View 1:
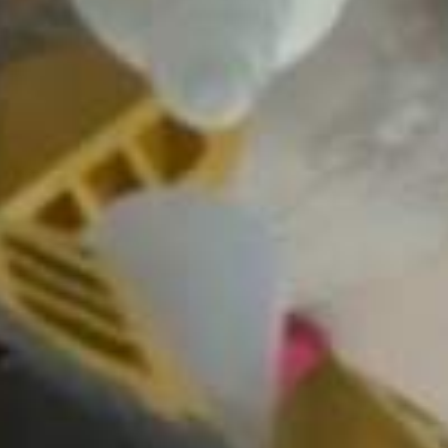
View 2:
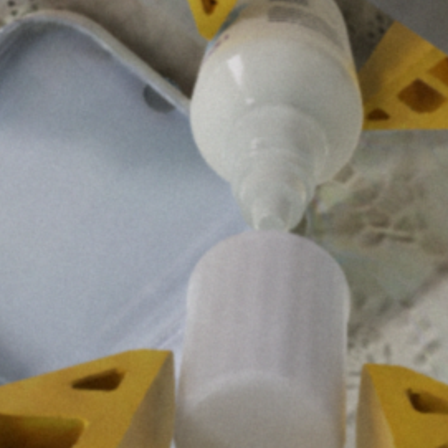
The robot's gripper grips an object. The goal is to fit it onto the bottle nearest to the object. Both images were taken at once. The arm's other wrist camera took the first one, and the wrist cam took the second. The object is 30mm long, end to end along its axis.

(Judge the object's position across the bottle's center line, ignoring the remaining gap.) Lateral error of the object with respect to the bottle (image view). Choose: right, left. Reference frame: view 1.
Left
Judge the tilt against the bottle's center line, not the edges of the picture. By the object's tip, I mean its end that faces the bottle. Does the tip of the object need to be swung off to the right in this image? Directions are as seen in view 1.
No.
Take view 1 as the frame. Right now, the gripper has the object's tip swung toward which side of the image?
Right
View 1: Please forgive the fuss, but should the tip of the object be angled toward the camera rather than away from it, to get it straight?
No
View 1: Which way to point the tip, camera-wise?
Away from the camera.
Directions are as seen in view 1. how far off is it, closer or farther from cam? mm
farther, 4.8 mm
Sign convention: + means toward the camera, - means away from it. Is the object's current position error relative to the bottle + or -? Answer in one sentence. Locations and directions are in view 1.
The error is -.
